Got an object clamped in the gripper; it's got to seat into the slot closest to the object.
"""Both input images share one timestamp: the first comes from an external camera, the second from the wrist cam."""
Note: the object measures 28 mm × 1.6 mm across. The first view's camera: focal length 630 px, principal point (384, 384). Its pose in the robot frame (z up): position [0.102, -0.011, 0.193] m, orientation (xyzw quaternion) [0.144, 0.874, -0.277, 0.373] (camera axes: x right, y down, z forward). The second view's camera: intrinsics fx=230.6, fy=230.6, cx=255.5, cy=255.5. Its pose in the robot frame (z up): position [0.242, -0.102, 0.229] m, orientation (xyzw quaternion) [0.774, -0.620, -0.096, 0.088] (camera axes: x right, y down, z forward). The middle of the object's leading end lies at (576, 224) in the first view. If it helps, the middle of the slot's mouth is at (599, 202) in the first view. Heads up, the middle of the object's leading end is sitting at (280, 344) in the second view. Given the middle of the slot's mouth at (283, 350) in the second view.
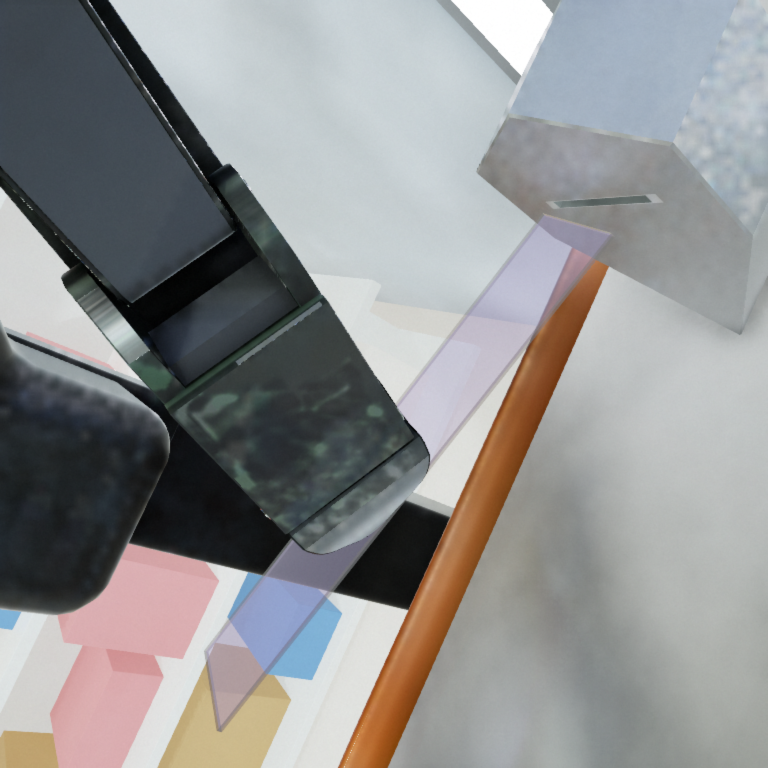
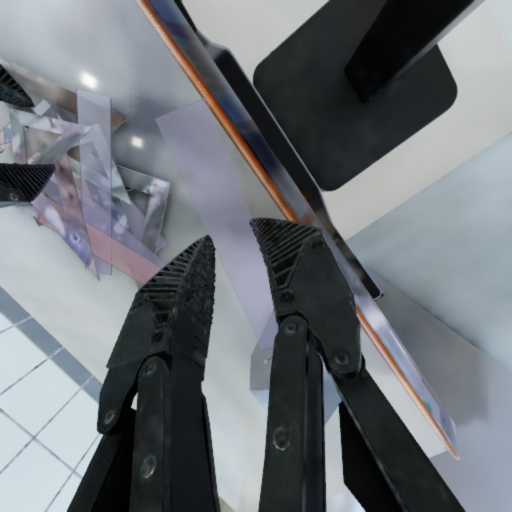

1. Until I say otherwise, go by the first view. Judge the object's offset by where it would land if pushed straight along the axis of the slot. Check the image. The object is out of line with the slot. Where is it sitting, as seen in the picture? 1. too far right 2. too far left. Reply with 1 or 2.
2
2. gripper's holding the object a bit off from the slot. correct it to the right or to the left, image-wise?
to the right
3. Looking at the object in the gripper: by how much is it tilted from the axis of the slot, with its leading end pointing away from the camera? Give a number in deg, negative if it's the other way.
-7
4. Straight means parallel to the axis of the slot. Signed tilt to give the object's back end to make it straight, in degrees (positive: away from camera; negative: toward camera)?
-7°
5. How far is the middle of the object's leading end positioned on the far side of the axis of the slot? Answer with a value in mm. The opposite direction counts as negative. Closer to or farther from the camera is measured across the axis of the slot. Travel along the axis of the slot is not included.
0.1
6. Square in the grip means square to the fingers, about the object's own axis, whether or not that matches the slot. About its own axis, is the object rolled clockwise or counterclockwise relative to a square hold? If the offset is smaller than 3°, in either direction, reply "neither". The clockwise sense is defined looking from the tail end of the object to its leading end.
counterclockwise
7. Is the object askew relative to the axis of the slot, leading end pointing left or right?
right
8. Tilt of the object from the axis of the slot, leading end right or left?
right
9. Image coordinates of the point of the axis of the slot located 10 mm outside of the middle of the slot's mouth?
(582, 237)
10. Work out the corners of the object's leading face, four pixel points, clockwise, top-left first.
(542, 213), (611, 232), (614, 236), (546, 216)
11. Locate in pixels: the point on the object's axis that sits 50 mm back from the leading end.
(454, 379)
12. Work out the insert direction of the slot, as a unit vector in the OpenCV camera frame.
[0.43, -0.90, 0.05]
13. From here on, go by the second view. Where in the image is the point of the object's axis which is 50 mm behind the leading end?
(255, 286)
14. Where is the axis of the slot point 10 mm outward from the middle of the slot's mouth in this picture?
(275, 341)
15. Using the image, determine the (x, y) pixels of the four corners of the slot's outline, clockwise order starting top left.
(267, 359), (299, 339), (300, 342), (267, 362)
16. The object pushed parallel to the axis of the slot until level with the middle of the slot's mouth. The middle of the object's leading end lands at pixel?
(285, 351)
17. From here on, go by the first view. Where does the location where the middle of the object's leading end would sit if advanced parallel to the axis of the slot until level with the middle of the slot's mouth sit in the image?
(588, 198)
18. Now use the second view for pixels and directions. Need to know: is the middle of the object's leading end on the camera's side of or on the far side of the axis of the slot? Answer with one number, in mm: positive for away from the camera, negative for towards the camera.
-2.6
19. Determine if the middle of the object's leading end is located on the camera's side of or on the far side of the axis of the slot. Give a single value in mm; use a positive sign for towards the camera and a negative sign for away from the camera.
2.6
